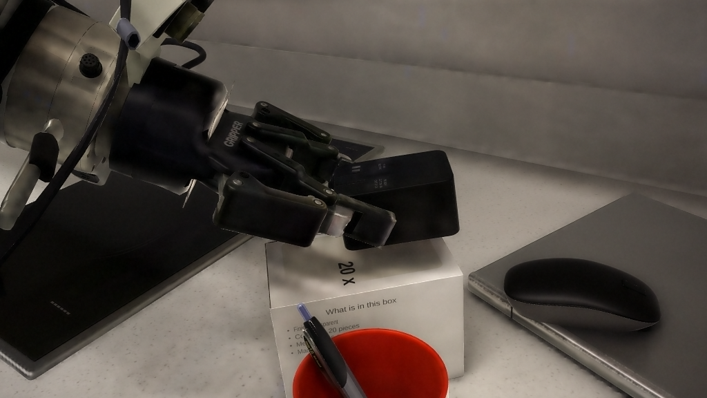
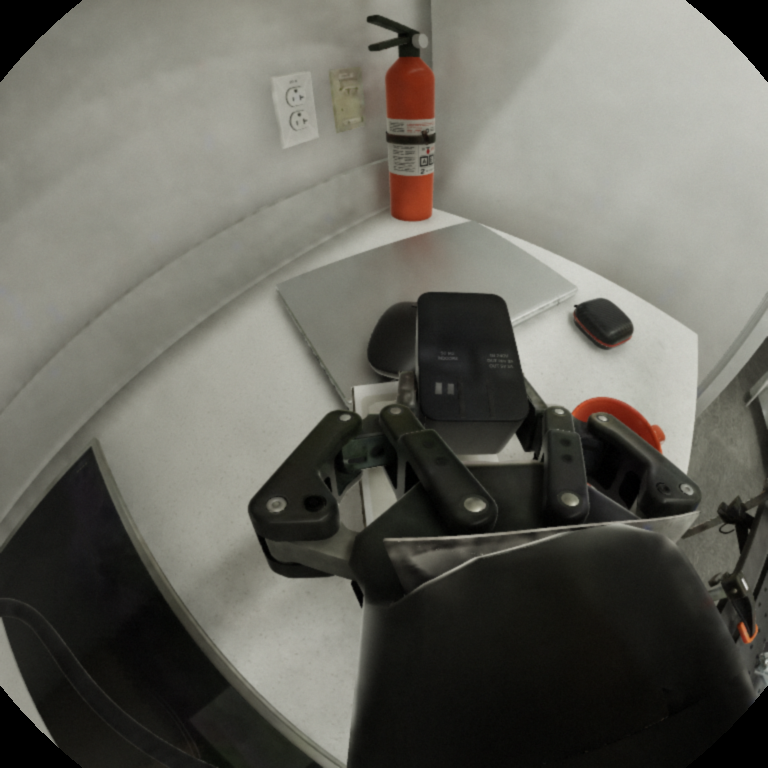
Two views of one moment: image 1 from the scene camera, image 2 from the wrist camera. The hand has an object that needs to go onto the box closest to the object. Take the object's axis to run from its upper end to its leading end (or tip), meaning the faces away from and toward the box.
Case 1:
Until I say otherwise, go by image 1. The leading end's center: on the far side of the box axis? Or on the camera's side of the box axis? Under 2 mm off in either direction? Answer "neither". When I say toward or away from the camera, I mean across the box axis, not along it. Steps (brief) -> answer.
Image 1: leading end at [400, 225], box at [357, 257]
Image 2: leading end at [457, 391], box at [429, 465]
Let g be the gap along the axis, d the offset away from image 1's camera, and s the offset to the right in image 1
s ≈ 31.1 mm
In image 1 it looks 18.5 mm out along the axis: 0.84 g + 0.54 d - 0.02 s = 18.5
In image 2 it looks 8.1 mm across the axis (right is positive): -0.98 d - 0.19 s = 8.1
Solving: g = 32.0 mm, d = -14.3 mm
So: Camera's side
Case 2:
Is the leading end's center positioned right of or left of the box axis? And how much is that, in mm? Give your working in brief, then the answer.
Leading end at [400, 225], box at [357, 257]
Gap along the axis ≈ 32.0 mm
Pushed straight on, it lands at [402, 265]
Its miss has a component of 44.1 px right
Scale that way ≈ 1.42 px/mm
Offset = 44.1 / 1.42 = 31.1 mm
So: 31.1 mm right
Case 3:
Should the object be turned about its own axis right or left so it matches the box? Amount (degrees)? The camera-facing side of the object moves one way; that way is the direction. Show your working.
Across its leading end, its midline runs from [344, 233] to [455, 216]
Matched to the box, that would run from [345, 238] to [453, 211]
So it's rolled about 10° left
So: 10° right
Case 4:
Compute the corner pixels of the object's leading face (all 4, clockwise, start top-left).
[345, 216], [450, 199], [461, 234], [344, 253]
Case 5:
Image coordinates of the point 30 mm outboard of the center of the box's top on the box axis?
[353, 220]
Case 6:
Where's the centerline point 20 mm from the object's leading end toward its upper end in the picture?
[395, 199]
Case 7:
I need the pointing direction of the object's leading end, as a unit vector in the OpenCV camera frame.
[0.18, 0.87, 0.46]
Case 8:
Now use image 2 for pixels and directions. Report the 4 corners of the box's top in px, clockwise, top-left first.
[350, 385], [470, 371], [526, 558], [368, 588]
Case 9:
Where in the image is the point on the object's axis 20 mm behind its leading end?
[463, 371]
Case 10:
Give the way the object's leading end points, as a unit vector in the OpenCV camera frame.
[0.05, 0.53, 0.85]
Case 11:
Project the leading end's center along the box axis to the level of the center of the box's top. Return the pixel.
[451, 421]
